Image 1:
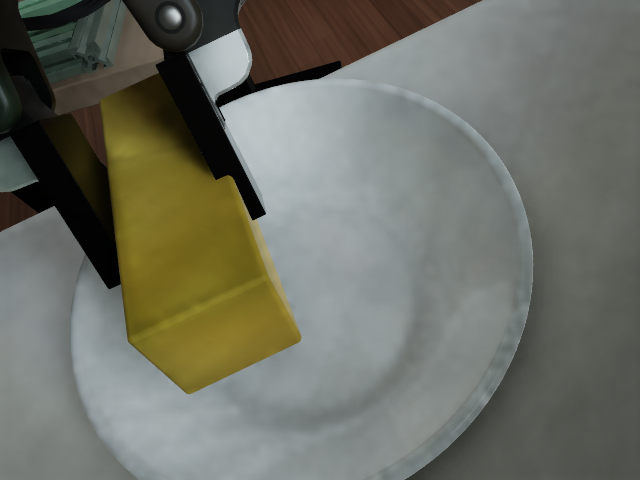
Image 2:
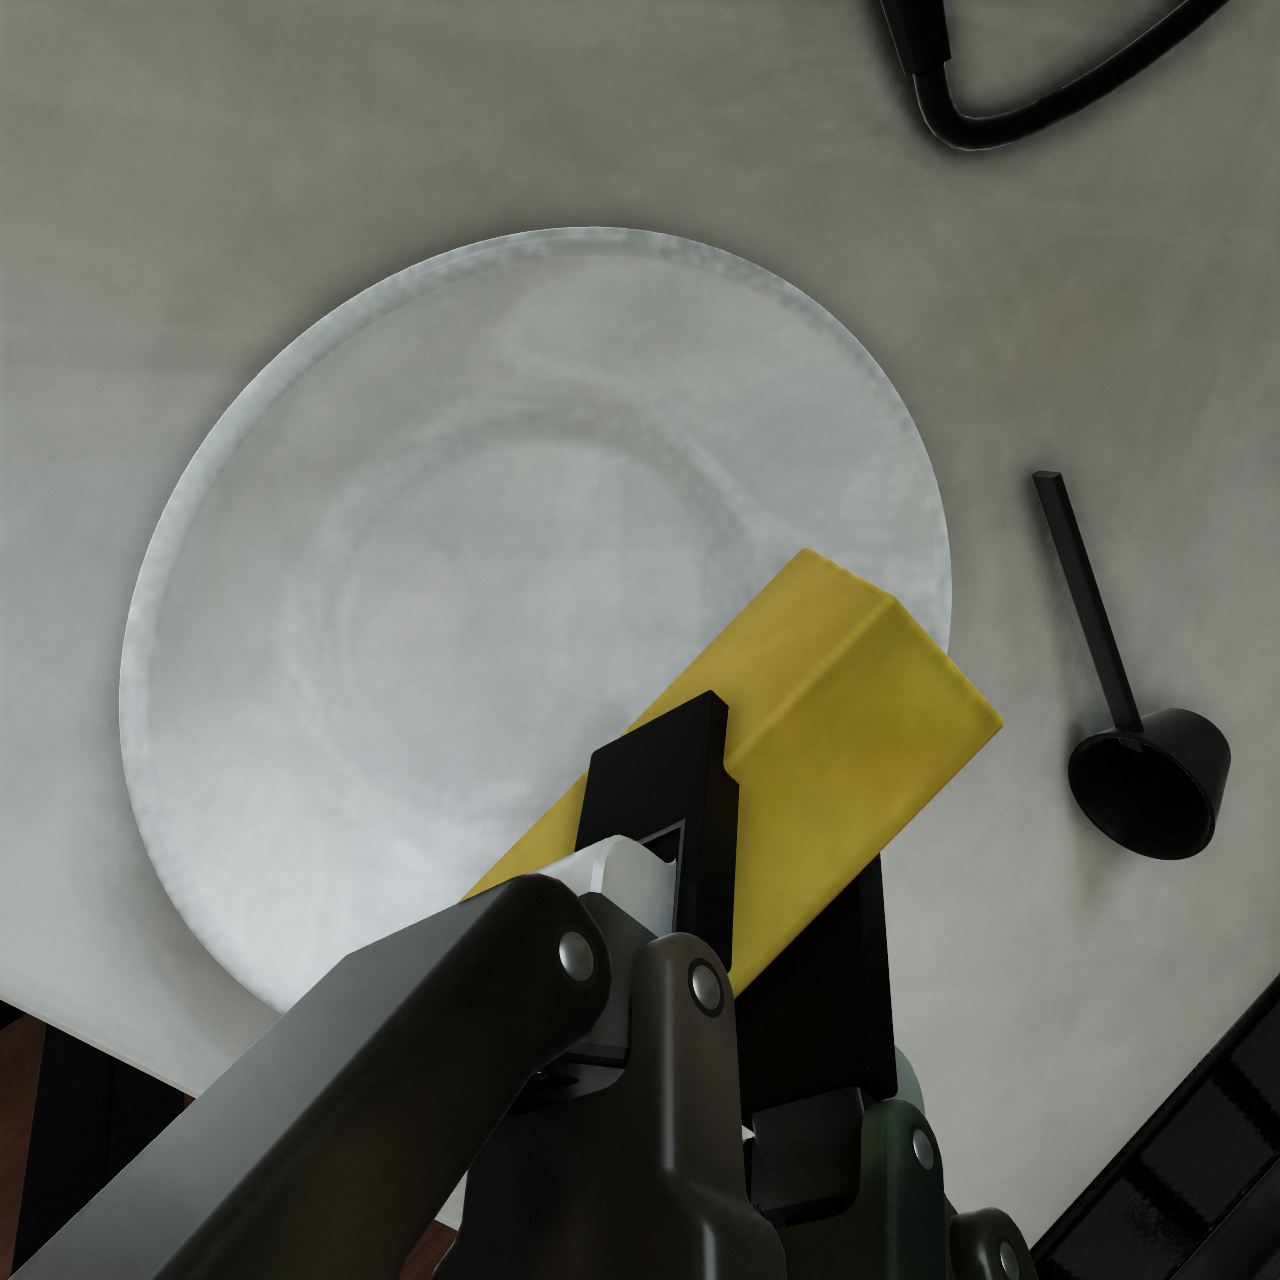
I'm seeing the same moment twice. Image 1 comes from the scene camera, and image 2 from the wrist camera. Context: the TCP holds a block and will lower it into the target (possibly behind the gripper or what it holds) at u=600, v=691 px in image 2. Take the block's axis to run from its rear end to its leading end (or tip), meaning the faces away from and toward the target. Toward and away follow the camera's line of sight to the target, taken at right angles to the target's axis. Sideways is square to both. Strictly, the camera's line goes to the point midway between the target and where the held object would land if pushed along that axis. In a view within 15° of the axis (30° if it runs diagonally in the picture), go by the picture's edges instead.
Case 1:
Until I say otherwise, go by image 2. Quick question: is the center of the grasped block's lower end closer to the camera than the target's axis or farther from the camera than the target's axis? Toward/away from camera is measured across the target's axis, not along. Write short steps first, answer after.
Image 2: leading end at x=667, y=799, target at x=600, y=691
Image 1: leading end at x=208, y=238, target at x=277, y=251
Let g be the gap along the axis, d the offset away from image 2's camera, and s the offset to the right in image 2
s ≈ -4.0 mm
In image 2 it looks 18.9 mm out along the axis: 0.5 g + 0.87 d + 0.02 s = 18.9
In image 1 it looks -13.1 mm across the axis (right is positive): -0.97 d - 0.26 s = -13.1
Solving: g = 12.6 mm, d = 14.6 mm
So: farther
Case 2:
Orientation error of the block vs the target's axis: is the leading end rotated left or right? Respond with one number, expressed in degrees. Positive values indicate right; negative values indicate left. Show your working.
Leading end at x=667, y=799
20 mm back along its center line: x=715, y=867
If it were straight, that would be at x=725, y=864
The difference has a component of 9.2 px left
At about 7.37 px/mm, that's 9.2 / 7.37 = 1.2 mm
Its rear end leans asin(1.2 / 20) = 3° that way, so its leading end points right
So: 3
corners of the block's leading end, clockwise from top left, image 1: x=143, y=165, x=223, y=129, x=304, y=343, x=187, y=397
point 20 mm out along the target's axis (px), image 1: x=250, y=213
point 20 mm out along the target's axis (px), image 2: x=650, y=742
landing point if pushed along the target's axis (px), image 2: x=636, y=765
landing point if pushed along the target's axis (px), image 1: x=228, y=260
